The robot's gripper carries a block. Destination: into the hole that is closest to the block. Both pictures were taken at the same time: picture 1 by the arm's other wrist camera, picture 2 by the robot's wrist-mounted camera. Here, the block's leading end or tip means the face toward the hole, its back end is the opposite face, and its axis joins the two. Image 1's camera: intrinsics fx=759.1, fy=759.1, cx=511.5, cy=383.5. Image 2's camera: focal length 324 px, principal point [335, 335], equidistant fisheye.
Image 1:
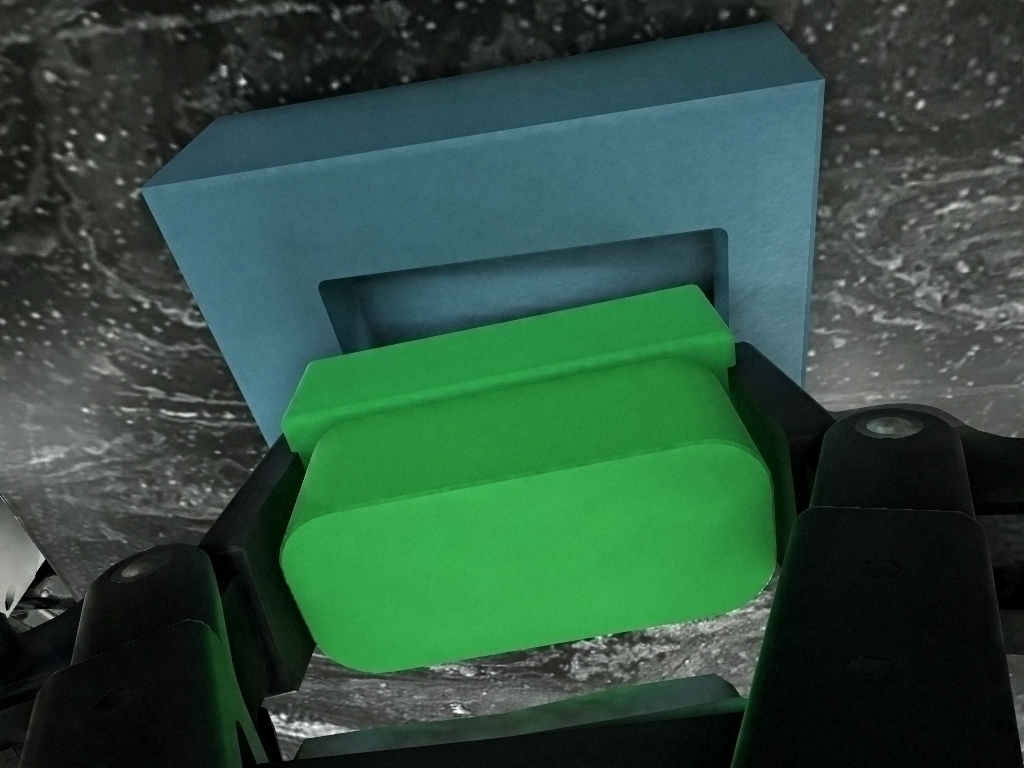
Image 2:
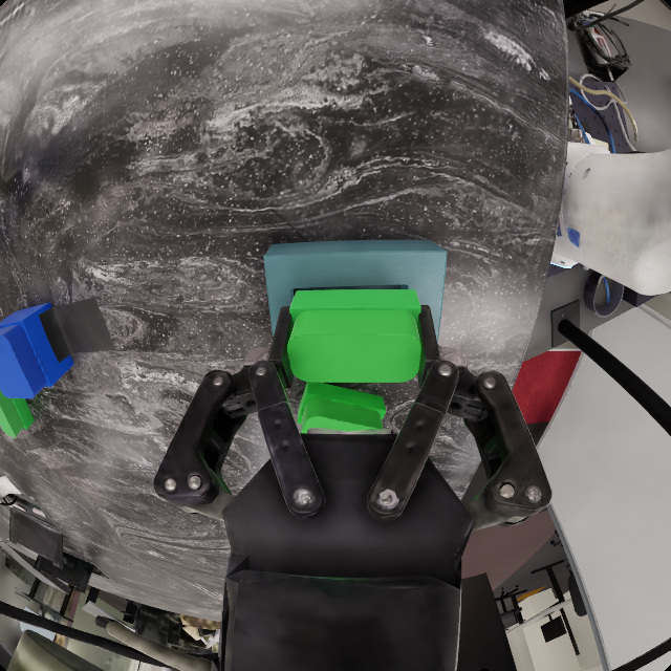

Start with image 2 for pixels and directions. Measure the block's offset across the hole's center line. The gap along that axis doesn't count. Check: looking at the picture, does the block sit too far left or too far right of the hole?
Too far right
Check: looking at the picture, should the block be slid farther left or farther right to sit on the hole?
Farther left
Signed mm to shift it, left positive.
3 mm
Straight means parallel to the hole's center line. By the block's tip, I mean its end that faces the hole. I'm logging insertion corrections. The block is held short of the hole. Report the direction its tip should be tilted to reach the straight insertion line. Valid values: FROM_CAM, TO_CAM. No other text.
FROM_CAM
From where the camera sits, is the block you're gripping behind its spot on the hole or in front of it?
In front
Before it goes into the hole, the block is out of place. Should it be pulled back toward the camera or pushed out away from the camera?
Pushed out
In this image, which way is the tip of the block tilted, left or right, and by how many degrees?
Right, 8 degrees
